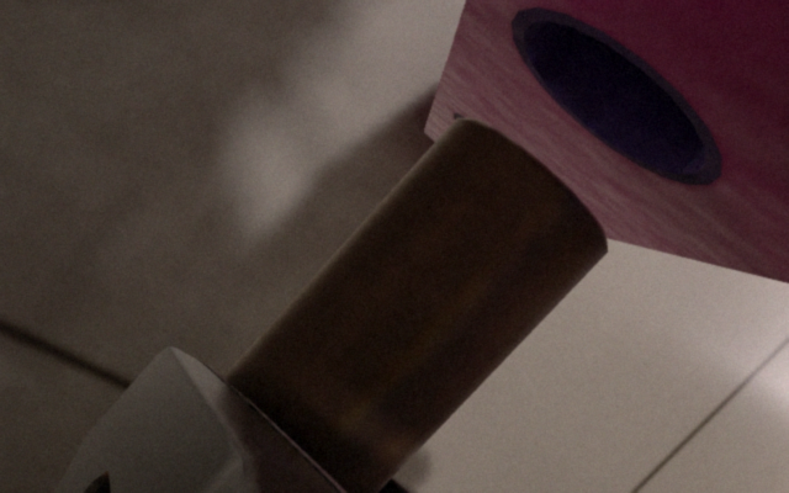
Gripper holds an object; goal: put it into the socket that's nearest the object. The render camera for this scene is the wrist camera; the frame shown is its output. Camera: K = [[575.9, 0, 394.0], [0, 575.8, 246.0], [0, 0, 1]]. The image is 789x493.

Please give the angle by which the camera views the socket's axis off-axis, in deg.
72 degrees
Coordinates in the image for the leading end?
(535, 179)
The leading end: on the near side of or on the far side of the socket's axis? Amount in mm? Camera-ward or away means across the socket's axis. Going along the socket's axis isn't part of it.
far side, 2.5 mm
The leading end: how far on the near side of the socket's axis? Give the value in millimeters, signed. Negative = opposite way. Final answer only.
-2.5
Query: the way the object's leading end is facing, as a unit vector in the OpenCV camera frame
[0.67, -0.74, -0.08]
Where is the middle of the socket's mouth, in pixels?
(607, 101)
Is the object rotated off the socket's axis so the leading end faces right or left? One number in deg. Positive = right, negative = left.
1
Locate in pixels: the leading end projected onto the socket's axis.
(539, 178)
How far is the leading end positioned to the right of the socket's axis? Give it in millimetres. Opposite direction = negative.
-0.2
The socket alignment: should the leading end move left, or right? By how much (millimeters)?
right, 0.2 mm
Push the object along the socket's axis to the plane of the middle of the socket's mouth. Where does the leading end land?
(600, 107)
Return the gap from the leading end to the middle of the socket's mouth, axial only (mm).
9.2 mm
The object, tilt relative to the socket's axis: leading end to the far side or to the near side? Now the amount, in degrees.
far side, 1 degree
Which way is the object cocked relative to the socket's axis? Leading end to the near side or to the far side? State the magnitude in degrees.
far side, 1 degree
